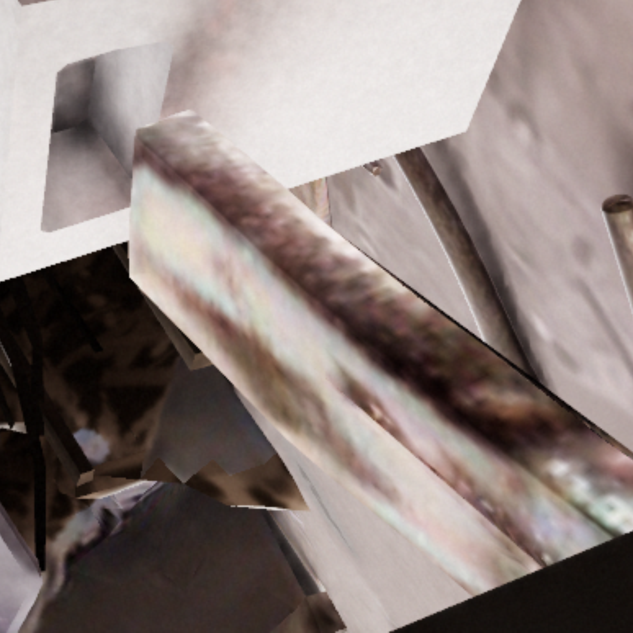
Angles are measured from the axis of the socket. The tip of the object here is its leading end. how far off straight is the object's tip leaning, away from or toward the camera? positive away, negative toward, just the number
+2°
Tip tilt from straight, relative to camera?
2° away from the camera.
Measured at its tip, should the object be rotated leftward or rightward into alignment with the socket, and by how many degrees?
Rightward, 11°
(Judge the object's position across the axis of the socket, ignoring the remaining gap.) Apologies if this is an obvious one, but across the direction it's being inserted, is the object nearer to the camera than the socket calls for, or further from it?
further
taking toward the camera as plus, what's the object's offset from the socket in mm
-9 mm
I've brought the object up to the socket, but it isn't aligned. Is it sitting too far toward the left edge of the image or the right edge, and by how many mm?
The right edge, 1 mm
